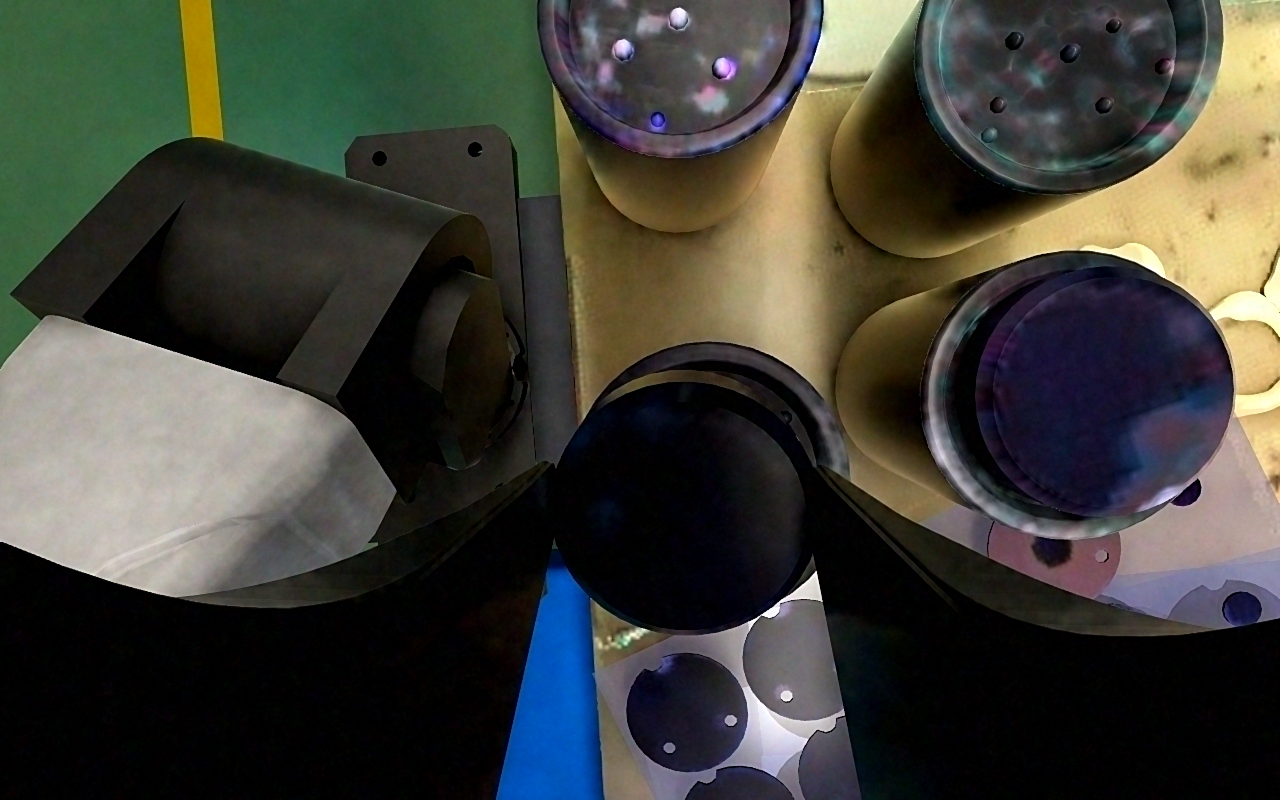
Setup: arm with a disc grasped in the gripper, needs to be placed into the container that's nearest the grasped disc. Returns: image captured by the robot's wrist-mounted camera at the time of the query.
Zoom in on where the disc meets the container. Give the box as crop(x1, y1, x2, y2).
crop(400, 200, 990, 790)
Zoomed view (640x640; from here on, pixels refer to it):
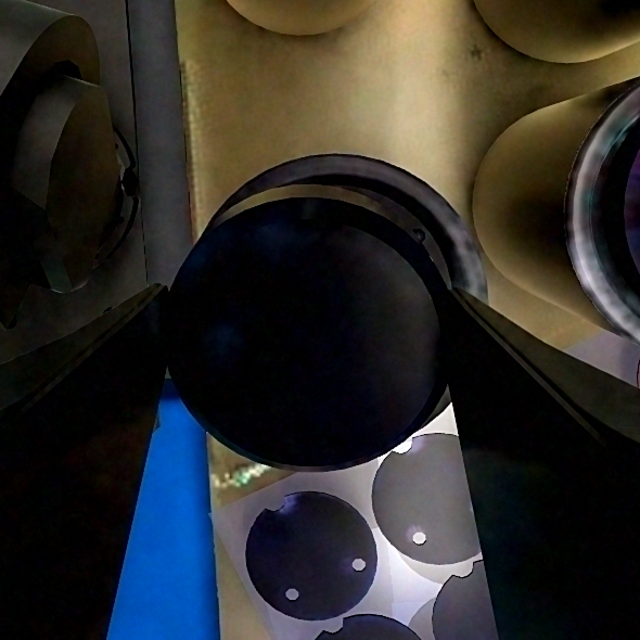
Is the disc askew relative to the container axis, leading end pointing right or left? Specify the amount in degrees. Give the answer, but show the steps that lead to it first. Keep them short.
Leading end at (308, 315)
10 mm back along its center line: (307, 332)
If it were straight, that would be at (308, 324)
The difference has a component of 0.7 px left
At about 4.89 px/mm, that's 0.7 / 4.89 = 0.1 mm
Its back end leans asin(0.1 / 10) = 1° that way, so its leading end points right
=> 1° right
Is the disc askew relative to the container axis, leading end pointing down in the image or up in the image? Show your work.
Leading end at (308, 315)
10 mm back along its center line: (307, 332)
If it were straight, that would be at (308, 324)
The difference has a component of 8.4 px down in the image
At about 4.84 px/mm, that's 8.4 / 4.84 = 1.7 mm
Its back end leans asin(1.7 / 10) = 10° that way, so its leading end points up in the image
=> up
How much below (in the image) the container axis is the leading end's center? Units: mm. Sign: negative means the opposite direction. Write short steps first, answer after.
Leading end at (308, 315), container at (335, 305)
Gap along the axis ≈ 13.1 mm
Pushed straight in, it lands at (307, 305)
Its miss has a component of 0.1 px up in the image
Scale that way ≈ 4.19 px/mm
Offset = 0.1 / 4.19 = 0.0 mm
=> 0.0
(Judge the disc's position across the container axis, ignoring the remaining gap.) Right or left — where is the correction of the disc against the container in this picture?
Right
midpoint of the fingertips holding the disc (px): (300, 299)
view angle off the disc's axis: 20°
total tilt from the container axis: 10°
